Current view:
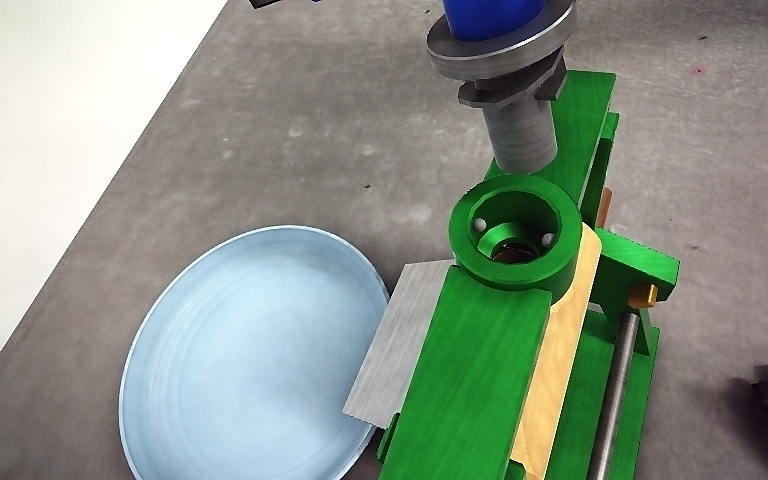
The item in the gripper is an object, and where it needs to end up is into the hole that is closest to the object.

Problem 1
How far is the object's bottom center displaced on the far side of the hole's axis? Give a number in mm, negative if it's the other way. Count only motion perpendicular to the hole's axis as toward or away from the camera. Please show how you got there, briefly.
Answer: Bottom at (527, 159), hole at (513, 224)
Gap along the axis ≈ 17.0 mm
Pushed straight in, it lands at (527, 206)
Its miss has a component of 17.5 px farther from the camera
Scale that way ≈ 3.62 px/mm
Offset = 17.5 / 3.62 = 4.8 mm
Answer: 4.8
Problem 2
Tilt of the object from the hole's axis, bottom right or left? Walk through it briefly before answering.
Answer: Bottom at (527, 159)
30 mm back along its center line: (496, 18)
If it were straight, that would be at (525, 33)
The difference has a component of 28.9 px left
At about 6.71 px/mm, that's 28.9 / 6.71 = 4.3 mm
Its tail end leans asin(4.3 / 30) = 8° that way, so its bottom points right
Answer: right
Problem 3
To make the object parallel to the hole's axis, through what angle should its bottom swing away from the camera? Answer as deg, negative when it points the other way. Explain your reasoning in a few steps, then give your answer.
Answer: Bottom at (527, 159)
30 mm back along its center line: (496, 18)
If it were straight, that would be at (525, 33)
The difference has a component of 24.8 px farther from the camera
At about 4.14 px/mm, that's 24.8 / 4.14 = 6.0 mm
Its tail end leans asin(6.0 / 30) = 12° that way, so its bottom points closer to the camera
Answer: 12
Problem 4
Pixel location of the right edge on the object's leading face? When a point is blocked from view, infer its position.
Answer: (558, 153)
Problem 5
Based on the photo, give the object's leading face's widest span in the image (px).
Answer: 62
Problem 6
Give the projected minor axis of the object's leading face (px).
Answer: 37
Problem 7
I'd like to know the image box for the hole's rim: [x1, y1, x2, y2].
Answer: [469, 188, 559, 262]
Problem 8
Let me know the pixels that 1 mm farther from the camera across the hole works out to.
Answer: 3.7
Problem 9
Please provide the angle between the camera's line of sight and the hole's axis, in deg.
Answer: 32
